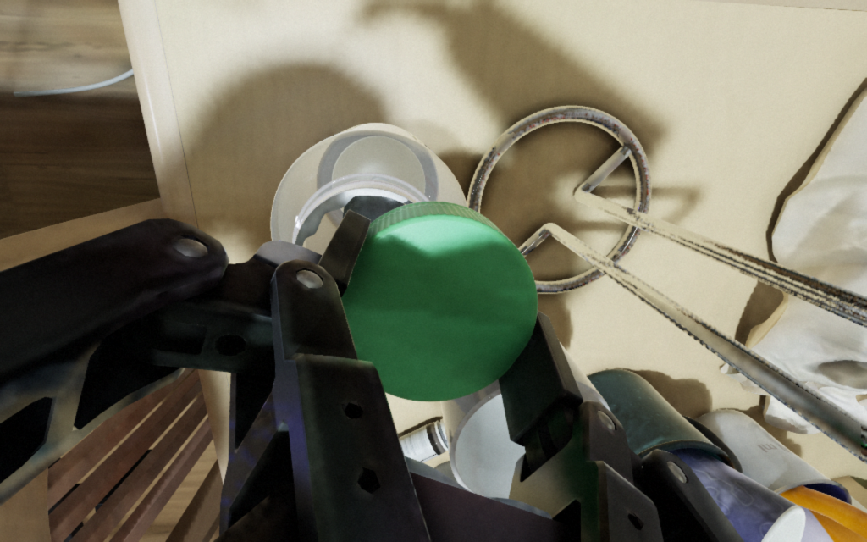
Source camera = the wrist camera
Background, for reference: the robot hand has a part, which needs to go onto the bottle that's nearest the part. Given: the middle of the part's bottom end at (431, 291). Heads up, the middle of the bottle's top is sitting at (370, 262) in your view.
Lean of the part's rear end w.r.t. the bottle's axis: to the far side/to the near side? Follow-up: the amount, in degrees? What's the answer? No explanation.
Near side, 1.3°

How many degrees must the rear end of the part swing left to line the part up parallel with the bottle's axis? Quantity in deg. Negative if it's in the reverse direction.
-0.3

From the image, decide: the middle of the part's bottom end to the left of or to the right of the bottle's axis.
Right

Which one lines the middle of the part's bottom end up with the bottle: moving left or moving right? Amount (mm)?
Left, 19 mm

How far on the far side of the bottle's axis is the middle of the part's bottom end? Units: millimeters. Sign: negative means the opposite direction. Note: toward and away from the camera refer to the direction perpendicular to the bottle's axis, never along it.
9

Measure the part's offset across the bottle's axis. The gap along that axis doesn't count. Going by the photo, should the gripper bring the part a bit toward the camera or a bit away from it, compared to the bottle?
A bit toward the camera, 9 mm.
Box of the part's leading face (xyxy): [338, 200, 519, 368]
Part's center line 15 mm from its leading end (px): (436, 311)
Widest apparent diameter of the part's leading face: 181 px
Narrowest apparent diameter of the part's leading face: 166 px
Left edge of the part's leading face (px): (339, 298)
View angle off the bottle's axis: 20.4°
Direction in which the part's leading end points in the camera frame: [-0.10, -0.35, 0.93]
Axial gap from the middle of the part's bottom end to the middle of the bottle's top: 6 mm
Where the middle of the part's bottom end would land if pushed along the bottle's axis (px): (429, 283)
